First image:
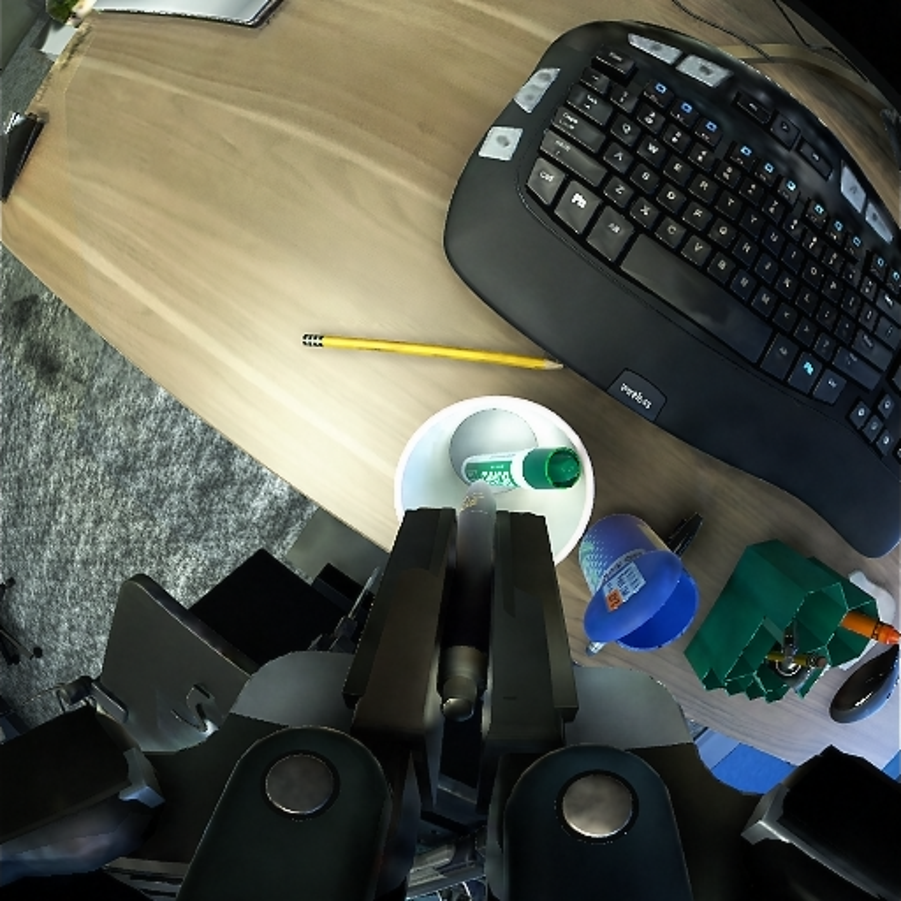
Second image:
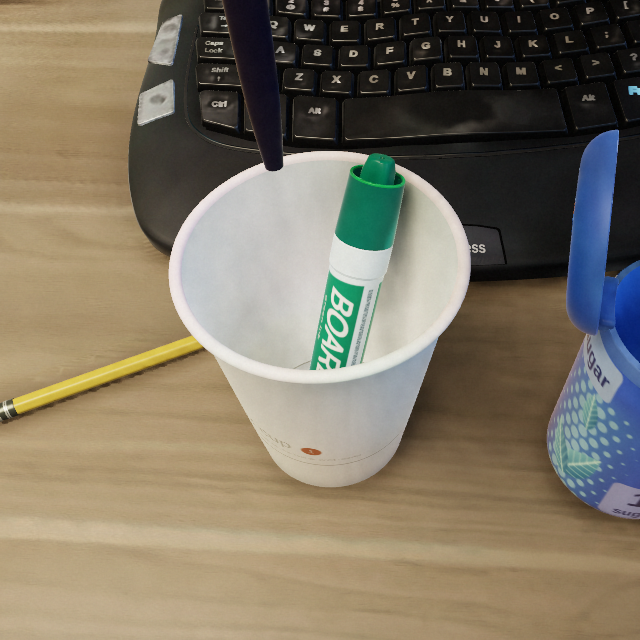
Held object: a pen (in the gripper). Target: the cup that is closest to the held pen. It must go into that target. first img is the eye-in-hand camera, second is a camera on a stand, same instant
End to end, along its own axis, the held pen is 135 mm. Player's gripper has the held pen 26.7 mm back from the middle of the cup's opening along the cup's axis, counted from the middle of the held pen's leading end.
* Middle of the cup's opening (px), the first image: (494, 496)
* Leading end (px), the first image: (480, 486)
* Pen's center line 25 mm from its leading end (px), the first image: (479, 497)
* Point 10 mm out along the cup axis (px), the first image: (494, 503)
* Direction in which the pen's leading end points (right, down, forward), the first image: [0.08, -0.08, 0.99]
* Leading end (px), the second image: (274, 165)
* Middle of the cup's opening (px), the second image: (318, 251)
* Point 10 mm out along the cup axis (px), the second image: (316, 227)
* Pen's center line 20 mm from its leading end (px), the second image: (262, 100)
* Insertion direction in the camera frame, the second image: [0.05, 0.59, 0.81]
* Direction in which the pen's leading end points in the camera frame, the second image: [0.10, 0.67, 0.74]
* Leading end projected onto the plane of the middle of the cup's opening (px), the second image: (283, 233)
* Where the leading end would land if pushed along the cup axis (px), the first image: (482, 469)

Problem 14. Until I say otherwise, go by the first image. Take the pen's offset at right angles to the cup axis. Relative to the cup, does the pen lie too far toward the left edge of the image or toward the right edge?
It lies too far toward the left edge.

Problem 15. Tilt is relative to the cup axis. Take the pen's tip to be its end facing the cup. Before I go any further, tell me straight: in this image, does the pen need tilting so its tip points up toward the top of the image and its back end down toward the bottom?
Yes

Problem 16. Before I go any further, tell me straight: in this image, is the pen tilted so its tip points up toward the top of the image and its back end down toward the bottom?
No

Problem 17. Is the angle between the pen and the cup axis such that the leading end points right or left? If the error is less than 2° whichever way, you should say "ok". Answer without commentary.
ok

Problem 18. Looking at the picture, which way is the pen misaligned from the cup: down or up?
Up
